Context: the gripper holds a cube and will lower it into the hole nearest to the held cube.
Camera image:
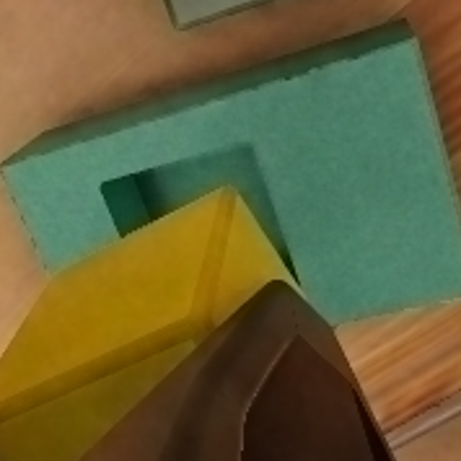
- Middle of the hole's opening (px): (200, 238)
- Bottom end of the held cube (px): (199, 314)
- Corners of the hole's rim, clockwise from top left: (97, 183), (250, 139), (303, 292), (157, 325)
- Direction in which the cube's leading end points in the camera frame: [0.10, -0.41, 0.90]
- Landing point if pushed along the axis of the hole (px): (239, 201)
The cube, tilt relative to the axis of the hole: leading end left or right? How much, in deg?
Left, 4 degrees
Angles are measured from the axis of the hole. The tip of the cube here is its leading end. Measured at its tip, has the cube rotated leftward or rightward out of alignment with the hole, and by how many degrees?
Leftward, 4°
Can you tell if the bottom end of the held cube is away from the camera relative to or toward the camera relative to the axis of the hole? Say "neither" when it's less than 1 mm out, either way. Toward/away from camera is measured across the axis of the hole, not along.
Toward
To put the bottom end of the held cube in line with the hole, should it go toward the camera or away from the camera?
Away
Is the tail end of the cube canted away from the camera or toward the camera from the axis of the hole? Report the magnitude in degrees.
Away, 2 degrees
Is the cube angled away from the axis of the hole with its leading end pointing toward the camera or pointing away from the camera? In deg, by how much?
Toward, 2 degrees
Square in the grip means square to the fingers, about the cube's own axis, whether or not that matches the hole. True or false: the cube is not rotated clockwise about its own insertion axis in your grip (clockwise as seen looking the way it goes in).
False
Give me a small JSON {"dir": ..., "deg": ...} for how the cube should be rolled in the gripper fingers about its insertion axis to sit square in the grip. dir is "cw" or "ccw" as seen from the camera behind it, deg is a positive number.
{"dir": "ccw", "deg": 3}
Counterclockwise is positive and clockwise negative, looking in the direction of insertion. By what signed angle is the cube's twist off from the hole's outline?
+12°
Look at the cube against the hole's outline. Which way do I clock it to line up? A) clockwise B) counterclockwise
A
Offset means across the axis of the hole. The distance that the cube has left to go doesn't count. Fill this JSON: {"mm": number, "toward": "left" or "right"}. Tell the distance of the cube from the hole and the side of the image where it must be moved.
{"mm": 4.2, "toward": "left"}
